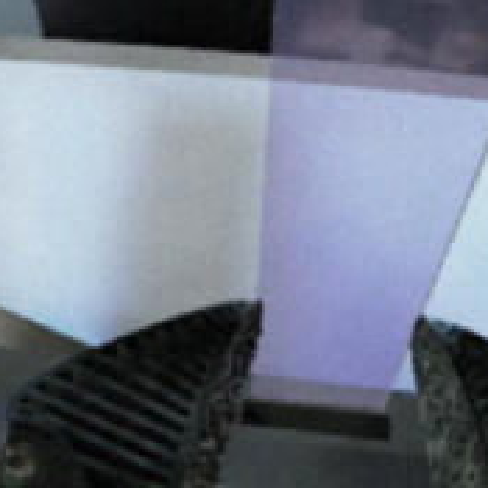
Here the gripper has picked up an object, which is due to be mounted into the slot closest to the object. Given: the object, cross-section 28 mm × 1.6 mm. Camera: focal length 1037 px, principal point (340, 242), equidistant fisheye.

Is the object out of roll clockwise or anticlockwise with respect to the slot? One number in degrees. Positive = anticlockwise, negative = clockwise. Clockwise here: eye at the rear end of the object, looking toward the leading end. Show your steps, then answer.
Across its leading end, its midline runs from (251, 396) to (381, 409)
Matched to the slot, that would run from (251, 396) to (381, 409)
So it's rolled about 0°
So: 0
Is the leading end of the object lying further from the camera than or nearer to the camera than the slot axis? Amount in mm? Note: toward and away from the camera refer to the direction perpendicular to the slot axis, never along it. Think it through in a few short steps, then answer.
Leading end at (317, 403), slot at (316, 420)
Gap along the axis ≈ 8.1 mm
Pushed straight in, it lands at (312, 425)
Its miss has a component of 5.9 px nearer to the camera
Scale that way ≈ 3.59 px/mm
Offset = 5.9 / 3.59 = 1.6 mm
So: Nearer, 1.6 mm
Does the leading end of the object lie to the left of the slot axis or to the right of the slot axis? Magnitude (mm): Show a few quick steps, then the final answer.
Leading end at (317, 403), slot at (316, 420)
Gap along the axis ≈ 8.1 mm
Pushed straight in, it lands at (312, 425)
Its miss has a component of 2.4 px to the left
Scale that way ≈ 4.55 px/mm
Offset = 2.4 / 4.55 = 0.5 mm
So: Left, 0.5 mm
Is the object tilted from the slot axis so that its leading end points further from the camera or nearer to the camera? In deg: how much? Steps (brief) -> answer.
Leading end at (317, 403)
50 mm back along its center line: (339, 307)
If it were straight, that would be at (351, 231)
The difference has a component of 65.0 px nearer to the camera
At about 3.96 px/mm, that's 65.0 / 3.96 = 16.4 mm
Its rear end leans asin(16.4 / 50) = 19° that way, so its leading end points further from the camera
So: Further, 19°
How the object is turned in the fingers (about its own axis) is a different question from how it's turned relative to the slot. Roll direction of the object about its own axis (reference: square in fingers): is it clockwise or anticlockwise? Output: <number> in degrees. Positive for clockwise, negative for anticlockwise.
0
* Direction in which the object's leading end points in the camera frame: [-0.10, 0.47, 0.88]
